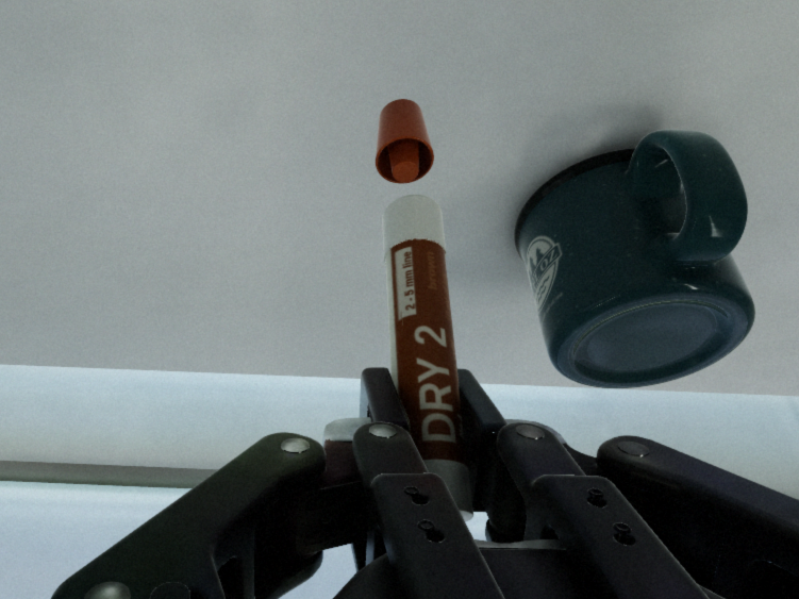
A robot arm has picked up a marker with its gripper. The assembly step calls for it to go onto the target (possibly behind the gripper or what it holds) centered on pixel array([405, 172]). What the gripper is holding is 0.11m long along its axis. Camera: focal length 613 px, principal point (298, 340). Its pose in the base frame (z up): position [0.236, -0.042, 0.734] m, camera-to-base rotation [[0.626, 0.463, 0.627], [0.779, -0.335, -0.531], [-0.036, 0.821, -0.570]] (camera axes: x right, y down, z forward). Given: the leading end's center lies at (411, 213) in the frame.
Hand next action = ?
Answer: Tilt the marker's back end 5° nearer to the camera, pivoting on its leading end. Then push it straight on.
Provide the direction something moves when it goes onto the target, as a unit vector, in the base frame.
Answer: [0.00, 0.00, -1.00]
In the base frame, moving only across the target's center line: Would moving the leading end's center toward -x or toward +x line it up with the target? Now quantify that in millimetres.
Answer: -x, 0.5 mm
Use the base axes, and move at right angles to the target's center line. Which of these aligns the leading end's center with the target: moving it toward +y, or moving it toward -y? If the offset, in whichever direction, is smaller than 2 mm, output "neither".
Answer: neither
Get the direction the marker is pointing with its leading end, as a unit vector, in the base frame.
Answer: [-0.08, 0.05, -1.00]
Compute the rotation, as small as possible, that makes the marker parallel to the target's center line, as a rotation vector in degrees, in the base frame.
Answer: [-3, -4, 0]
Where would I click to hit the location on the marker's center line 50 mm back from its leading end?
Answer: (424, 359)
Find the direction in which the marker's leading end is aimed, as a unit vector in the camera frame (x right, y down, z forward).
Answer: [0.03, -0.87, 0.50]
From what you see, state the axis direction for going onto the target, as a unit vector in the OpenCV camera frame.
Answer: [0.04, -0.82, 0.57]
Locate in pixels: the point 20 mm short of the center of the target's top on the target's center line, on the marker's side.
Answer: (409, 216)
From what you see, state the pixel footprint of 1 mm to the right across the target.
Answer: 3.2
